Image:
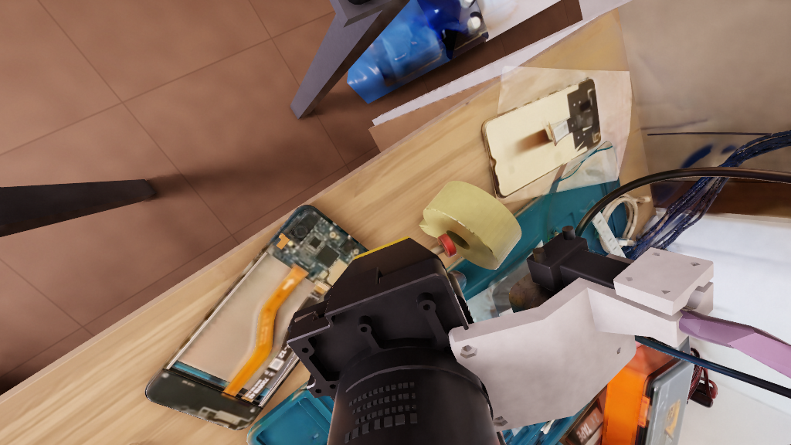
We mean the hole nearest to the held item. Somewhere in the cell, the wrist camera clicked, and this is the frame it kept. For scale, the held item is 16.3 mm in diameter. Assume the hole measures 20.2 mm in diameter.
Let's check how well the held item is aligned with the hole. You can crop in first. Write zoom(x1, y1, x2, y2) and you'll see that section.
zoom(410, 190, 510, 290)
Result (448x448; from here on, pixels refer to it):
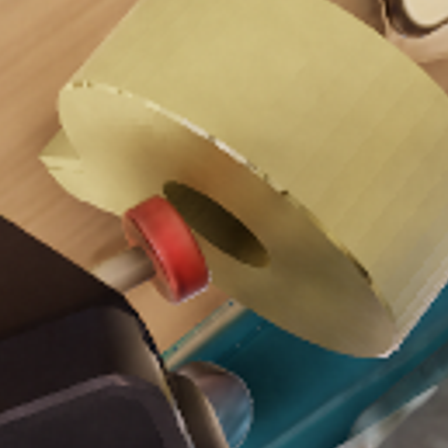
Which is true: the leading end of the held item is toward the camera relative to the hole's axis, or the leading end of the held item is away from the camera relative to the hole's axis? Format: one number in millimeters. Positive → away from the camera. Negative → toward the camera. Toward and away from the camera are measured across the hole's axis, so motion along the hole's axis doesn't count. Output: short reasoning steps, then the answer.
Leading end at (183, 239), hole at (215, 225)
Gap along the axis ≈ 5.1 mm
Pushed straight in, it lands at (203, 215)
Its miss has a component of 0.8 px toward the camera
Scale that way ≈ 1.81 px/mm
Offset = 0.8 / 1.81 = 0.4 mm
Final answer: -0.4
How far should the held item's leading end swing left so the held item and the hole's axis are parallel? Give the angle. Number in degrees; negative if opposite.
22
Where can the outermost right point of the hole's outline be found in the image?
(268, 267)
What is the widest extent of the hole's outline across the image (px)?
134 px
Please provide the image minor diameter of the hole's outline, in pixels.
37 px
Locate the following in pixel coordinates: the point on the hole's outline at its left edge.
(163, 184)
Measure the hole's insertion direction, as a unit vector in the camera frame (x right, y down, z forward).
[0.65, -0.74, 0.19]
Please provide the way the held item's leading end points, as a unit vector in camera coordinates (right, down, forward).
[0.88, -0.46, 0.09]
